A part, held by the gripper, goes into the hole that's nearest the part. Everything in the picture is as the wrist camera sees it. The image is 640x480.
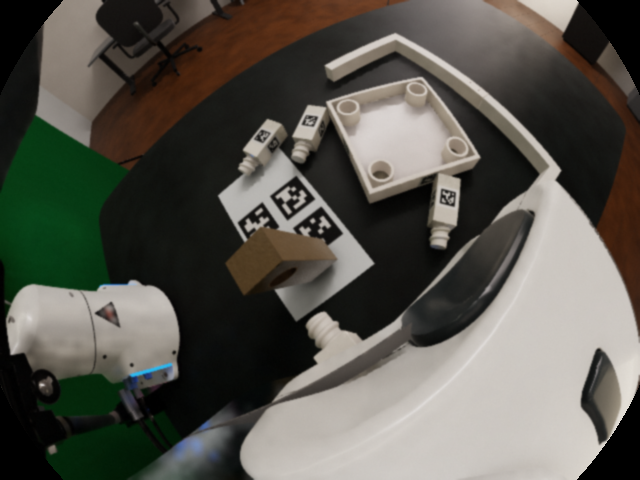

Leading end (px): (316, 320)
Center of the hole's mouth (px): (283, 277)
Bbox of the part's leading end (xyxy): [305, 311, 326, 328]
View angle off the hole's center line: 76°
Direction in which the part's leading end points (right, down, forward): [-0.57, -0.58, 0.58]
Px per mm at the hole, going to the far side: 0.3
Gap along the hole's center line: 44.4 mm
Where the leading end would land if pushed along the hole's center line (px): (284, 274)
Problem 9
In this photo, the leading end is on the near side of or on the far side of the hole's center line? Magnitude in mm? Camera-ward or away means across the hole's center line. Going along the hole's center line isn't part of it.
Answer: Hard to tell from this view: somewhere between 10.0 mm to the near side and 4.0 mm to the far side. A closer look or another angle would help.
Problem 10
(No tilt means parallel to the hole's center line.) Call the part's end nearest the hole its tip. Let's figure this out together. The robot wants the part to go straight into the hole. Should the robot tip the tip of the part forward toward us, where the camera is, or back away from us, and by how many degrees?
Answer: Forward toward us, 20 degrees.
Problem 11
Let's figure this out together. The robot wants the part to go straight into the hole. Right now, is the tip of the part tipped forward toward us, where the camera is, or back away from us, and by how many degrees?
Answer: Back away from us, 20 degrees.
